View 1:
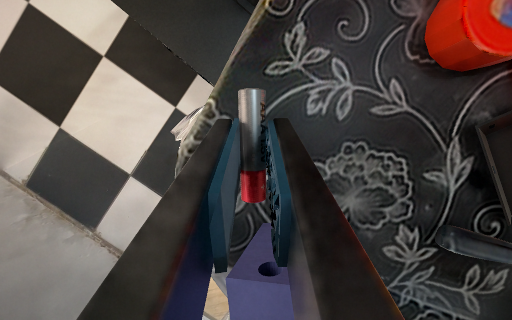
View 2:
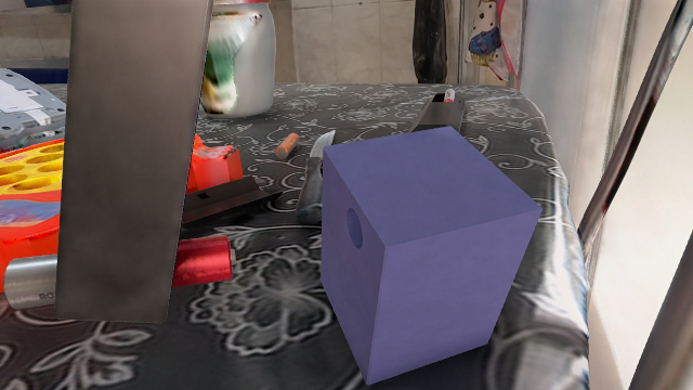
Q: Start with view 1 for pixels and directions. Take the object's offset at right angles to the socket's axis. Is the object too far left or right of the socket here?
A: left
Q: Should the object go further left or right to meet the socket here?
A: right
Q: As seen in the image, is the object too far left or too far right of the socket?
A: Too far left
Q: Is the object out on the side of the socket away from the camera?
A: No
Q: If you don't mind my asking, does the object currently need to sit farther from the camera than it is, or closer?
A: farther
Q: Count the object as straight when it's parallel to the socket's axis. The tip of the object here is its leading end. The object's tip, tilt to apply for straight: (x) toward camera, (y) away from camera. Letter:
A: x
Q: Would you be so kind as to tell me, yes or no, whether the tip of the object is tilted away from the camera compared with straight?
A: Yes
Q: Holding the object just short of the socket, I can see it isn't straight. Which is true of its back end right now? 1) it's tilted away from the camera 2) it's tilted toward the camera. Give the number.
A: 2
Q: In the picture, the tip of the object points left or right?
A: left
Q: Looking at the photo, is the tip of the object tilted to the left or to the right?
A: To the left.
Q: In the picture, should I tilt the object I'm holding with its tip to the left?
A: No
